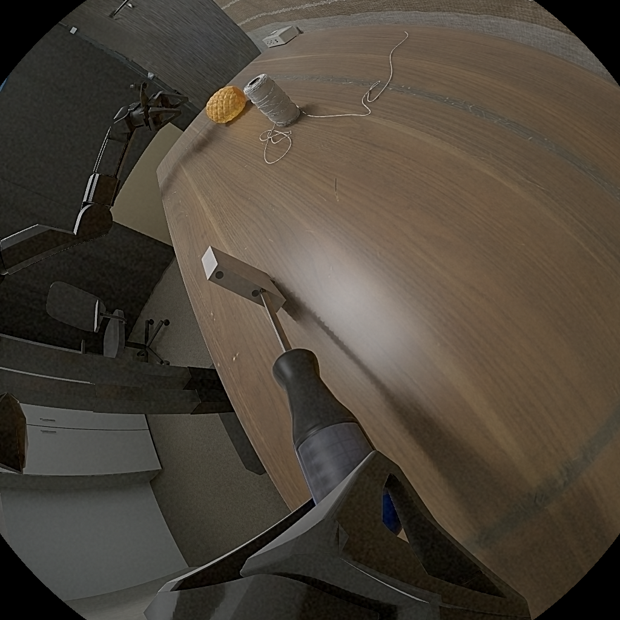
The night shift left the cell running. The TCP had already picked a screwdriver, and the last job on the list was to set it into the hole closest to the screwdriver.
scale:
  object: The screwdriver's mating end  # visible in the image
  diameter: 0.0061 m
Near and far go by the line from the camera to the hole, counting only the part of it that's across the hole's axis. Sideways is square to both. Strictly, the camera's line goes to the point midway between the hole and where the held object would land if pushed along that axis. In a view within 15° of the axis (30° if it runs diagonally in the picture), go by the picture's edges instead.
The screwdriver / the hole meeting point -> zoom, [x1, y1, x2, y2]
[220, 250, 320, 350]
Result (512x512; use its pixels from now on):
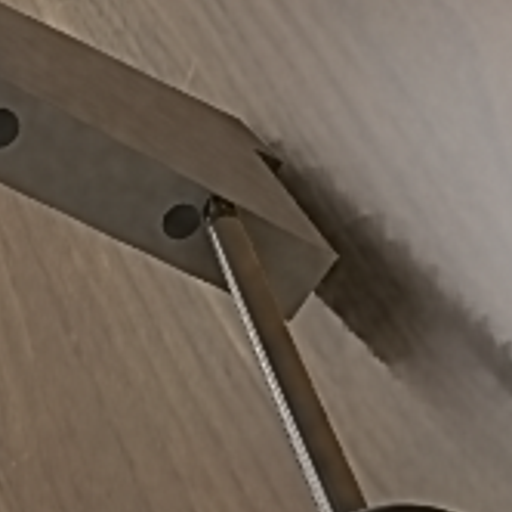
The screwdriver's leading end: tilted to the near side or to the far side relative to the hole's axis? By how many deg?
6 deg to the far side
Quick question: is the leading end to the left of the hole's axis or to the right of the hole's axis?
Right
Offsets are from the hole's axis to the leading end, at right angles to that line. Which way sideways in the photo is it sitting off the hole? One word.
right
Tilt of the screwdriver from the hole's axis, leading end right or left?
Right
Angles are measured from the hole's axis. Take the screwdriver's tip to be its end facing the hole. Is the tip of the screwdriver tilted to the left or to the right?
The tip is tilted to the right.
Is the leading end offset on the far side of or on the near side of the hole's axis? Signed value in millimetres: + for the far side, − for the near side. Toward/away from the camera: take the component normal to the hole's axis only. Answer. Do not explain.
-1
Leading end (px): (212, 197)
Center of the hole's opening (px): (181, 221)
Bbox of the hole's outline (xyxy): [162, 203, 200, 239]
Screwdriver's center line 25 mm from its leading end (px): (238, 261)
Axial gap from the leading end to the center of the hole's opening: 0 mm
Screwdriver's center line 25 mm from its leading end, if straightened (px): (258, 264)
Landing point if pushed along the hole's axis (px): (211, 196)
